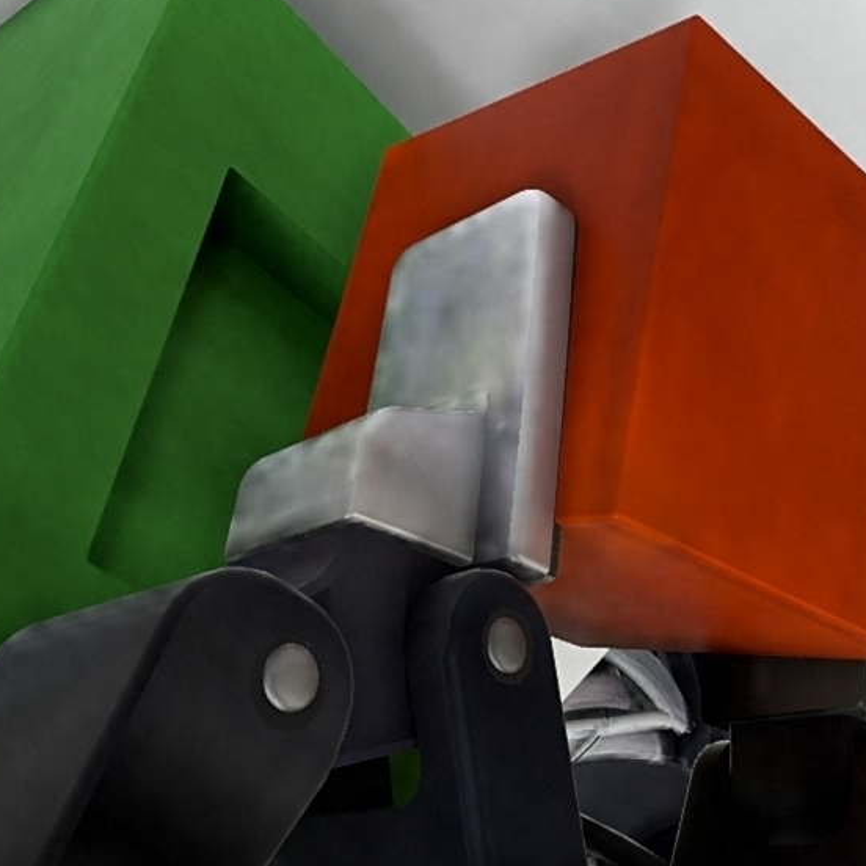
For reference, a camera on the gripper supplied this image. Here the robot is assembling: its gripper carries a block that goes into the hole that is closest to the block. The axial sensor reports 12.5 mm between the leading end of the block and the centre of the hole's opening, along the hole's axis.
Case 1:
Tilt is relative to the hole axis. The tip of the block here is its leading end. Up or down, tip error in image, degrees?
Up 5°
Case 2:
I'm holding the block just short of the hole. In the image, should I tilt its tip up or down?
Down
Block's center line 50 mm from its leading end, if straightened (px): (845, 288)
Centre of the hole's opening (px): (331, 453)
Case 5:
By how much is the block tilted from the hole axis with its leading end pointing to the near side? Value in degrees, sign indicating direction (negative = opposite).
-15
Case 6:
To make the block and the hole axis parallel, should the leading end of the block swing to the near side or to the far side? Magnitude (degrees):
Near side, 15°
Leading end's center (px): (485, 406)
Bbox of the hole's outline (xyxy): [84, 164, 482, 743]
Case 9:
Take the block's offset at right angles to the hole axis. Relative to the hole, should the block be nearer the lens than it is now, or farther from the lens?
Nearer
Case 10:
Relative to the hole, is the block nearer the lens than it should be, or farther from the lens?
Farther
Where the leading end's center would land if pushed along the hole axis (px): (412, 430)
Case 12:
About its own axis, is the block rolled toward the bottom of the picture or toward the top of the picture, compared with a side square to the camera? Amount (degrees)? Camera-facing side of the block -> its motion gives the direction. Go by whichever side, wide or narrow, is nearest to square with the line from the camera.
Up, 29°
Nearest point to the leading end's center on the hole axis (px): (410, 428)
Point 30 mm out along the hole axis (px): (532, 388)
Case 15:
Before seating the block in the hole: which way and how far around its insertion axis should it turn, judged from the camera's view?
clockwise 8°
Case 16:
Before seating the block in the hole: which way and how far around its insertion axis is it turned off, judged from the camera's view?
counterclockwise 8°
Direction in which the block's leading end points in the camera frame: [-0.72, 0.17, 0.67]
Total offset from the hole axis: 17 mm
